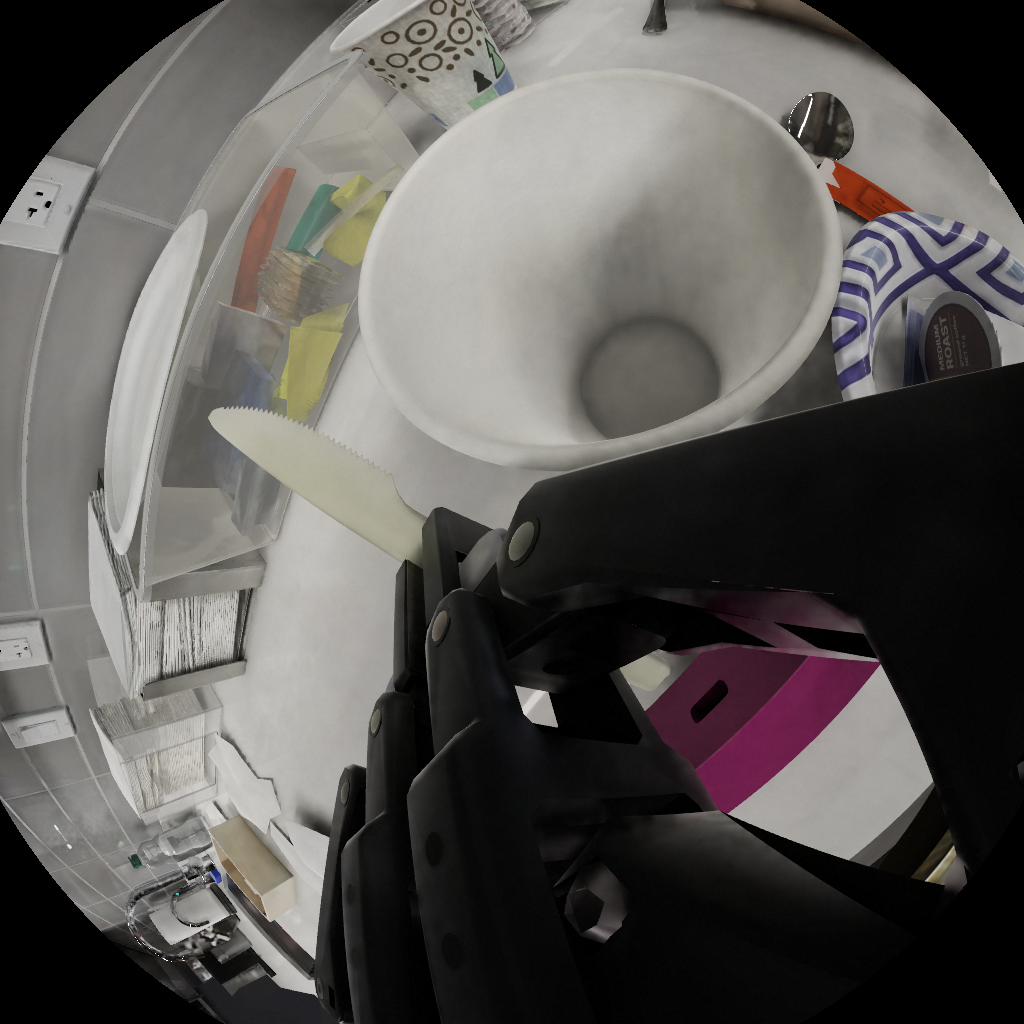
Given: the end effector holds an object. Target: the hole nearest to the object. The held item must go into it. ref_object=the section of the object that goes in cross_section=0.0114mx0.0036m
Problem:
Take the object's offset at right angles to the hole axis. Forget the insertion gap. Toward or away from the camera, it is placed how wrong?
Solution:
Too far away from the camera
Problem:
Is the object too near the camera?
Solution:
No
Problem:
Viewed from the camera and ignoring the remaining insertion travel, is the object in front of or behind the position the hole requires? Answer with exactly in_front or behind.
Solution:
behind
